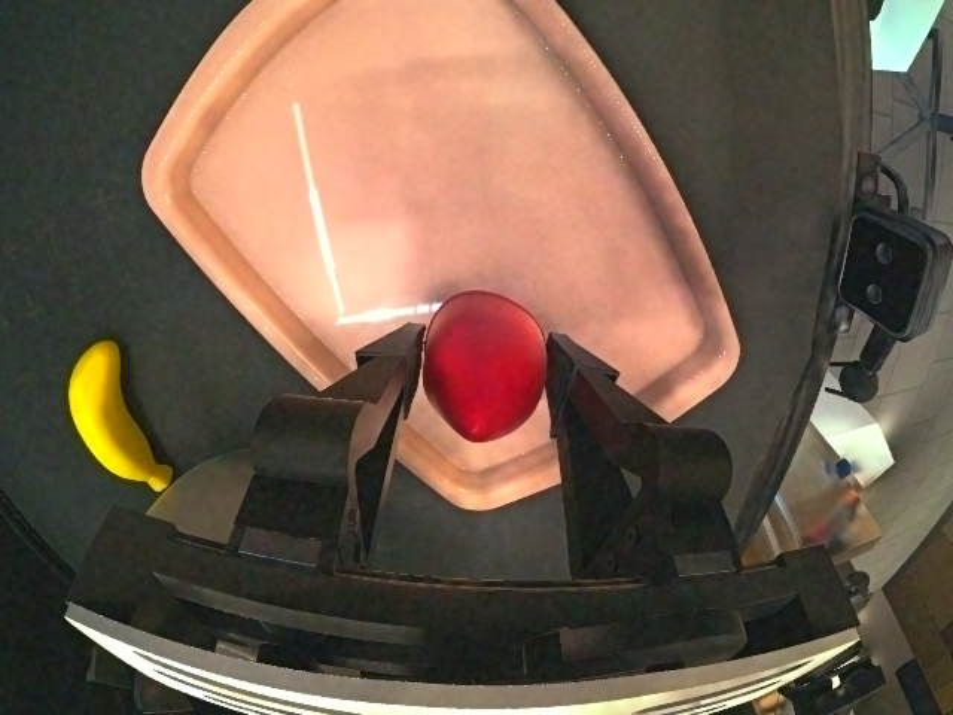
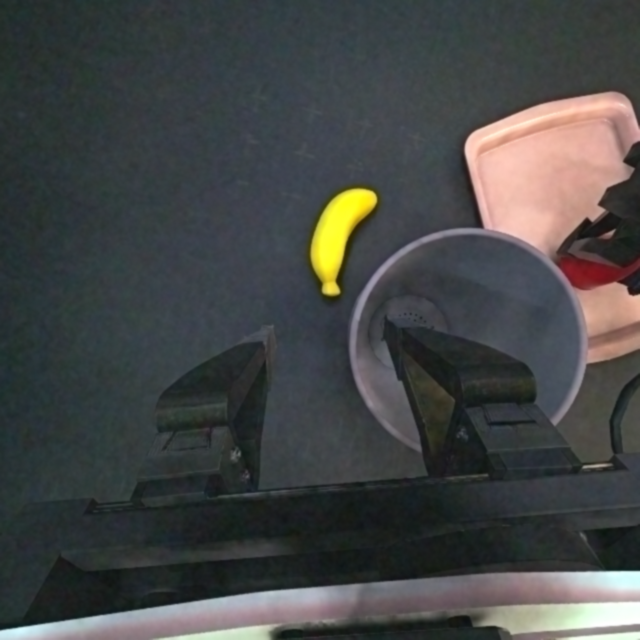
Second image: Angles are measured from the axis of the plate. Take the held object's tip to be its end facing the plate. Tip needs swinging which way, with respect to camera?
Away from the camera.
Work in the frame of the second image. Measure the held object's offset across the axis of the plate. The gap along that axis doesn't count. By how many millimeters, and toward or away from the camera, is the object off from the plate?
11 mm toward the camera.
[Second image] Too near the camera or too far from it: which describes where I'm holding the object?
Too near the camera.
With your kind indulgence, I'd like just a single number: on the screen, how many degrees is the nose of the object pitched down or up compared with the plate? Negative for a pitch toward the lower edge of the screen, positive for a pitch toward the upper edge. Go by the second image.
-5°
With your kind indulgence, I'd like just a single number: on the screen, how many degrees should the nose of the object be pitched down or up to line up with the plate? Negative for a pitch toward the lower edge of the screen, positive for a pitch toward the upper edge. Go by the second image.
+5°
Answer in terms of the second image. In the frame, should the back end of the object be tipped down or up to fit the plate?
down
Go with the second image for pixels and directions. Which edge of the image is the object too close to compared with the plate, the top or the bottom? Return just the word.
bottom
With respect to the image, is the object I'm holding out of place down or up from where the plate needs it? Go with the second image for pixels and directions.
down
